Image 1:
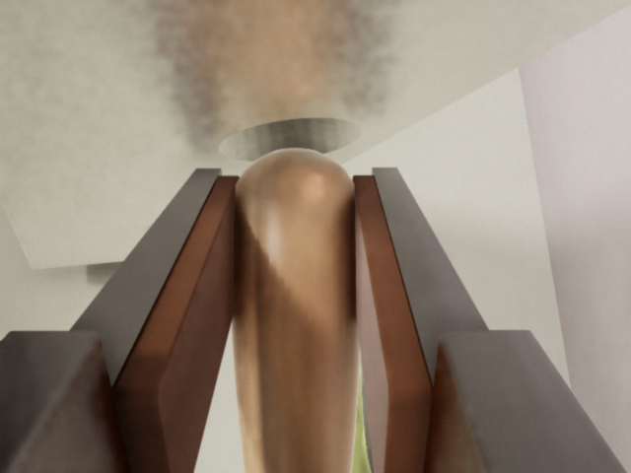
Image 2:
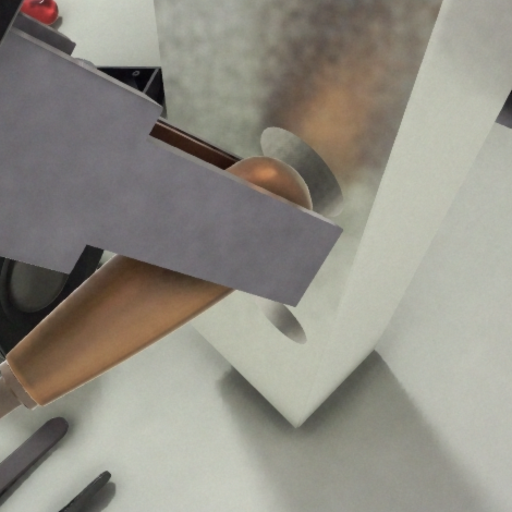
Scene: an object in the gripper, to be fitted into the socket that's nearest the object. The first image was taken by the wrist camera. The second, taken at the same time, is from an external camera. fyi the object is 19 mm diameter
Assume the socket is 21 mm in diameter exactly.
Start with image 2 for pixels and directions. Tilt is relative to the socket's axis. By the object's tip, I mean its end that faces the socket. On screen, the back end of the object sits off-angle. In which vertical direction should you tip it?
Down
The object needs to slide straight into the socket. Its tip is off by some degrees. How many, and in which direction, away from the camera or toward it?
6 degrees, toward the camera.
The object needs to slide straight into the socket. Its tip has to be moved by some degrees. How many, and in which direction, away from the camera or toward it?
6 degrees, away from the camera.
